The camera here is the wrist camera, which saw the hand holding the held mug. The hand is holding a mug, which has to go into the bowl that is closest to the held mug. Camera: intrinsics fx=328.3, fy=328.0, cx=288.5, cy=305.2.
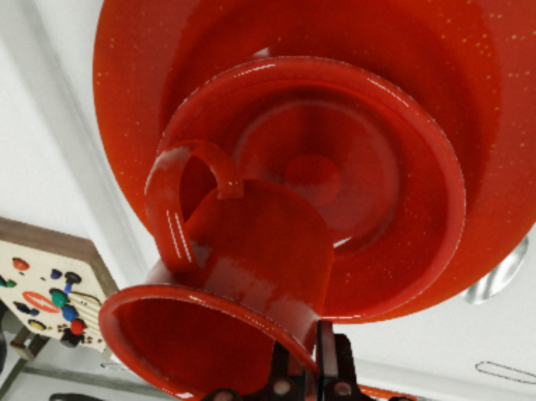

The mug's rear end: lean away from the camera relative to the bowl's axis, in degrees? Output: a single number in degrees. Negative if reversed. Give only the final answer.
-3
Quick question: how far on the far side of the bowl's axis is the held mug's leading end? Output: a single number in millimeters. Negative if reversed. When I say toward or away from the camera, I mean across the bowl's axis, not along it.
7.3
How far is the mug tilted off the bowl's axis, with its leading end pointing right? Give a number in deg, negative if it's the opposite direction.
3
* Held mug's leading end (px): (264, 244)
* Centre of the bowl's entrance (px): (299, 237)
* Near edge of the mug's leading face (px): (280, 183)
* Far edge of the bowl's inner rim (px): (271, 312)
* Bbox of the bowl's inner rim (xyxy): [161, 73, 455, 320]
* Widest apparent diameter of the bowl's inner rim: 298 px
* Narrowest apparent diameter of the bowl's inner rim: 241 px
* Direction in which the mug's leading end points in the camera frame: [0.23, -0.74, 0.64]
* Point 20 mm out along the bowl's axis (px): (292, 262)
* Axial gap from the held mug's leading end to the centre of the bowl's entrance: 5.9 mm
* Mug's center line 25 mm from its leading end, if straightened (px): (252, 276)
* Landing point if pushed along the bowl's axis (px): (267, 237)
